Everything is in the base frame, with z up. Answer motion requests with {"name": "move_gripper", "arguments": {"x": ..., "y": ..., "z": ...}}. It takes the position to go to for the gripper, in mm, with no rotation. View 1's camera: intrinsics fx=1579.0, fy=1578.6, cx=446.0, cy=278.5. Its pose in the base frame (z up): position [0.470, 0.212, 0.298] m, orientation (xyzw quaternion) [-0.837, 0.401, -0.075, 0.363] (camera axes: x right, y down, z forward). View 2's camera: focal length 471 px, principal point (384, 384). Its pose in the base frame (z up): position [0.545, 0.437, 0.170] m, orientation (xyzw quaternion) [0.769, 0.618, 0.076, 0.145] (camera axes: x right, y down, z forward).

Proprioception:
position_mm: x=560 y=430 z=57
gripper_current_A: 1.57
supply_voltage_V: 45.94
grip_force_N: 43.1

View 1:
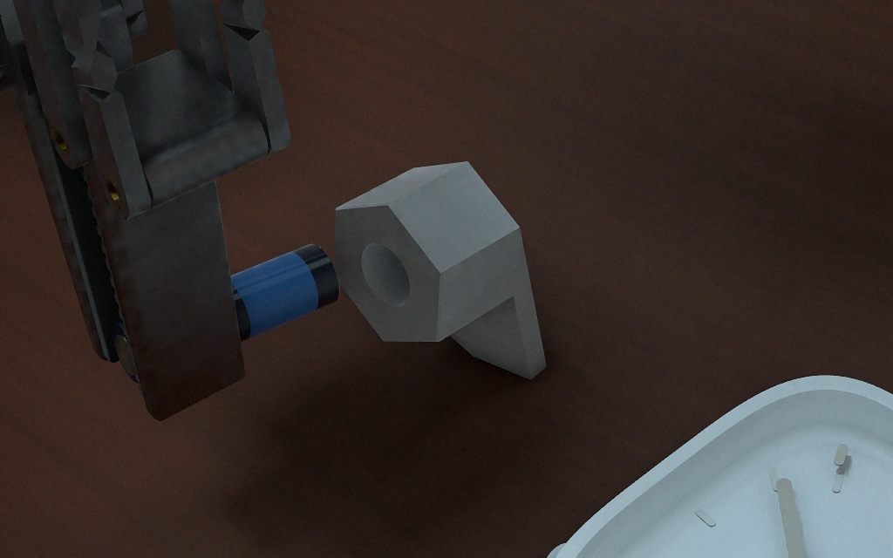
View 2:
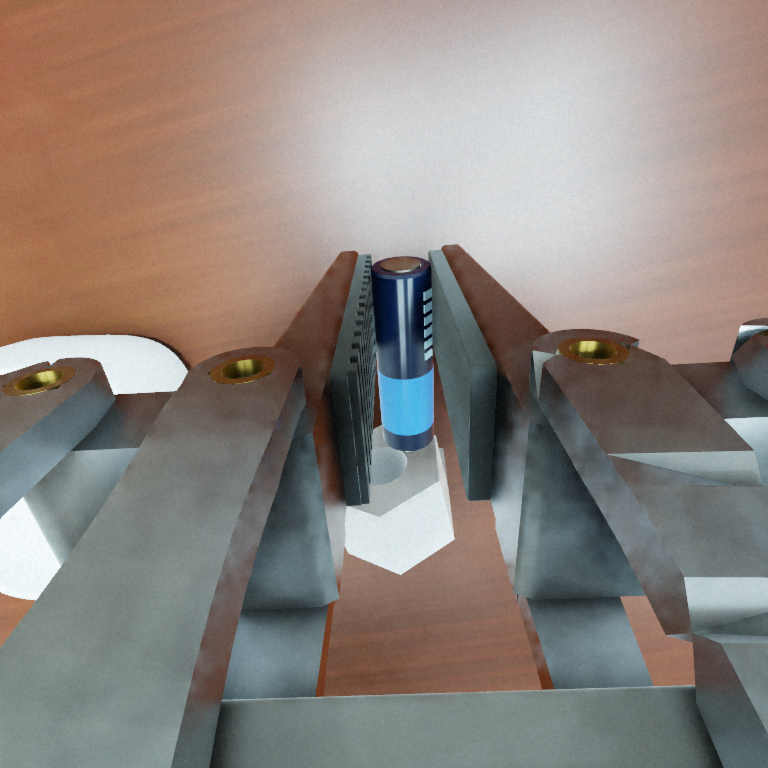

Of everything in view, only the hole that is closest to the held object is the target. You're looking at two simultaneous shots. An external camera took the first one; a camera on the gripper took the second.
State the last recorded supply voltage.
45.94 V

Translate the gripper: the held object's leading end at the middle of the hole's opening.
{"name": "move_gripper", "arguments": {"x": 568, "y": 420, "z": 54}}

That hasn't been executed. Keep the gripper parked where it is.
{"name": "move_gripper", "arguments": {"x": 560, "y": 430, "z": 57}}
